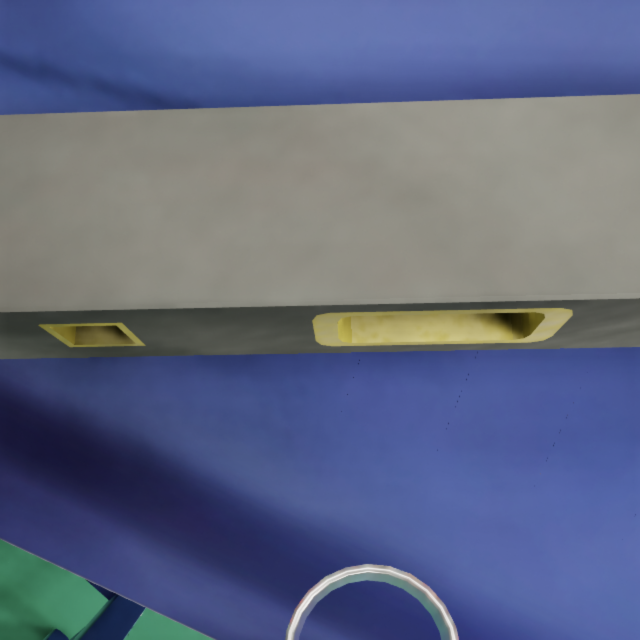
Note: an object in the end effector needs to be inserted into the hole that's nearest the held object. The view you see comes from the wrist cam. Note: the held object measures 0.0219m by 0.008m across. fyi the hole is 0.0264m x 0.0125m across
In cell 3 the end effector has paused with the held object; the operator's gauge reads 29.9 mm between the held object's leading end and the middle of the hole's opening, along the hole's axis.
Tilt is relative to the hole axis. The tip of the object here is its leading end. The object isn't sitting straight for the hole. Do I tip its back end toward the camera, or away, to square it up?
Away
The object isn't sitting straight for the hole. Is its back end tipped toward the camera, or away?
Toward
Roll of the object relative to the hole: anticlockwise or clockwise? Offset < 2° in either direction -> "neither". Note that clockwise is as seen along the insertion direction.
neither
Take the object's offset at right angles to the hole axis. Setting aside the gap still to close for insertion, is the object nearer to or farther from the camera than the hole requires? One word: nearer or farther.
nearer
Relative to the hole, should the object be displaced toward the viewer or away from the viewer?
Away from the viewer
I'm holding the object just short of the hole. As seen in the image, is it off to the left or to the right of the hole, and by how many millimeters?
To the left, 10.0 mm
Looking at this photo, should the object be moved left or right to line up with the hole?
It should be moved right.
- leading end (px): (366, 567)
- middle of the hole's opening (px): (437, 328)
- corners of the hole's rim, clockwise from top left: (337, 316), (550, 311), (526, 339), (338, 343)
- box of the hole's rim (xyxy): [337, 311, 550, 343]
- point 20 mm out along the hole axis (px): (446, 482)
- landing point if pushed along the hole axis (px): (360, 323)
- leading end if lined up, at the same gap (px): (451, 566)
